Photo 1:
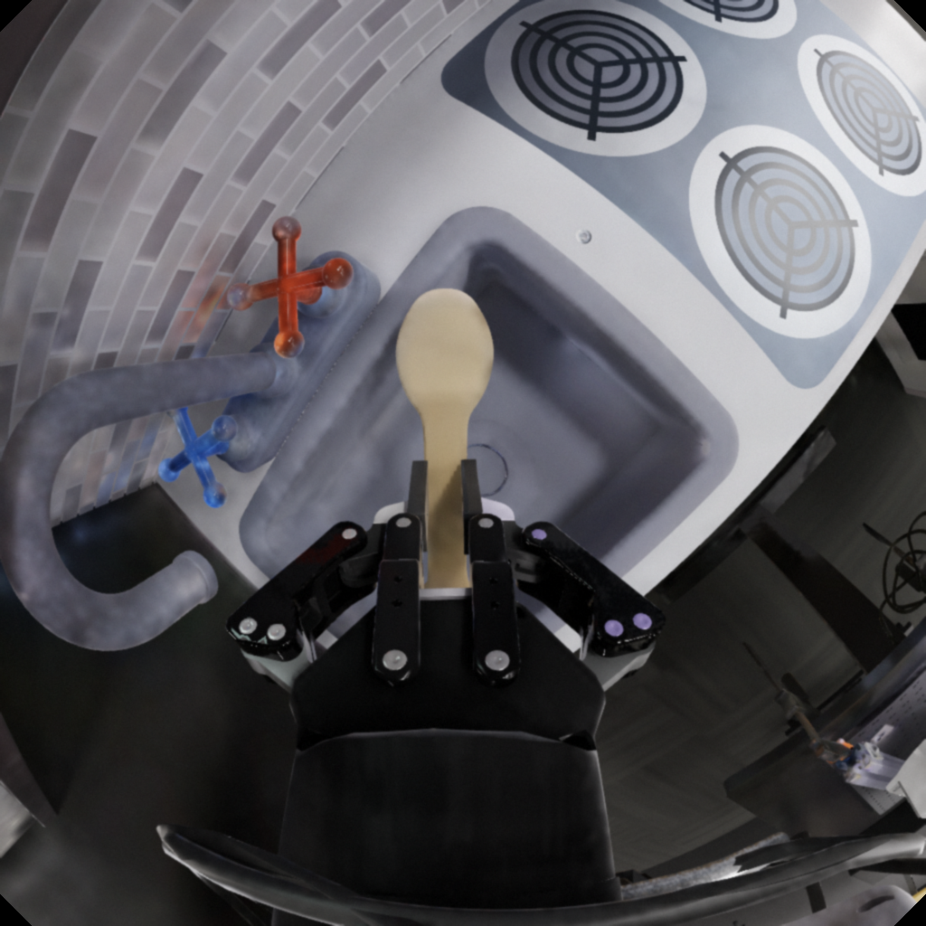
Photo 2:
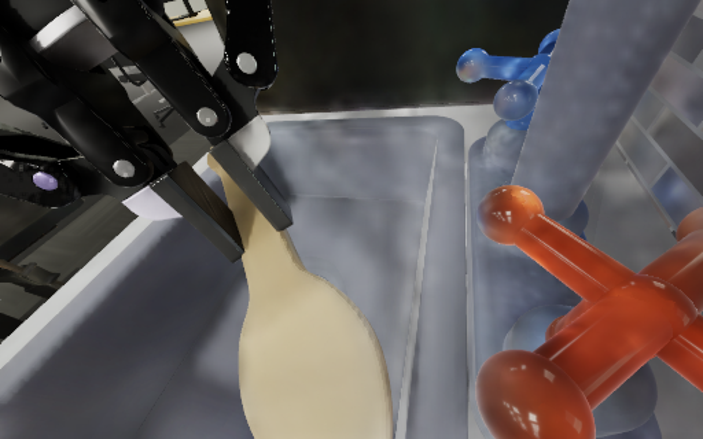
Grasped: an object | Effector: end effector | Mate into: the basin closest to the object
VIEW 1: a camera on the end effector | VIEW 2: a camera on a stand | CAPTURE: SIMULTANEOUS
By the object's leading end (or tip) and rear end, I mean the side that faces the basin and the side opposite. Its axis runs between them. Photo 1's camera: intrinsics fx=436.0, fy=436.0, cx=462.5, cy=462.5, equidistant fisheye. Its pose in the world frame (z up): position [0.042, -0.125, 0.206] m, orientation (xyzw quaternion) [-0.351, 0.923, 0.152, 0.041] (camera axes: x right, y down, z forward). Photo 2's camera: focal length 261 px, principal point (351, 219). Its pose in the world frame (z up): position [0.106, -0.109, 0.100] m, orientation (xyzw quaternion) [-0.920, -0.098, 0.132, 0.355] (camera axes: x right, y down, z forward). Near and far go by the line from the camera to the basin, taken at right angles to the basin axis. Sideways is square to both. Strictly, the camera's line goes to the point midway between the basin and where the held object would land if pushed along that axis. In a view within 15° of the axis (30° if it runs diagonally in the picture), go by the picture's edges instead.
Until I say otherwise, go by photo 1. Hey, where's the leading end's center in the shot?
(451, 464)
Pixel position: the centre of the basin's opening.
(453, 503)
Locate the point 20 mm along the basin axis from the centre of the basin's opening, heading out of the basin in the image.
(444, 517)
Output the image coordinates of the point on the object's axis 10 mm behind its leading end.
(451, 467)
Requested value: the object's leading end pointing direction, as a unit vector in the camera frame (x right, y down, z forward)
[-0.02, -0.12, 0.99]
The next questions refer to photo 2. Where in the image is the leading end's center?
(267, 250)
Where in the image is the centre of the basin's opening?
(277, 235)
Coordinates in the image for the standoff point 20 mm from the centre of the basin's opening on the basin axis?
(261, 208)
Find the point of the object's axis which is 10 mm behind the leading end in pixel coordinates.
(252, 240)
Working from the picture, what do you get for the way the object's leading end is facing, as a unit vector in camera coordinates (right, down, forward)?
[0.30, 0.49, 0.82]
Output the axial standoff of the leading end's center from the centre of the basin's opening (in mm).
17.7 mm
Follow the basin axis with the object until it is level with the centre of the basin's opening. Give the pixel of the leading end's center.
(282, 273)
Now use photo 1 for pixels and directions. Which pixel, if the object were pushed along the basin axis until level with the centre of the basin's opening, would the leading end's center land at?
(458, 455)
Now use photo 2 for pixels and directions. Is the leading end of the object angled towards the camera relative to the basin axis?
No
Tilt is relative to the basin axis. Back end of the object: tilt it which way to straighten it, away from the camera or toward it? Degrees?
Away from the camera, 6°
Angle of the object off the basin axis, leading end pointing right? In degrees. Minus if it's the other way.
13
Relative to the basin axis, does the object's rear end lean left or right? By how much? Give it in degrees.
Left, 13 degrees
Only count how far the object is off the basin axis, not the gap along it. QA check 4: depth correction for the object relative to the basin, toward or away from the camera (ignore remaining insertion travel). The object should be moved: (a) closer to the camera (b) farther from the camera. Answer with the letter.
b
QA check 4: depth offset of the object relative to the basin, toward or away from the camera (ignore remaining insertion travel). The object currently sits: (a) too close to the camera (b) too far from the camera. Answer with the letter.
a
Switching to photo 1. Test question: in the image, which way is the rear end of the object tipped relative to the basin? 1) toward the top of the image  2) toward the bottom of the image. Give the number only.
1
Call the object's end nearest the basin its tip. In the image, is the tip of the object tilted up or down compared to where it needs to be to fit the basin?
down
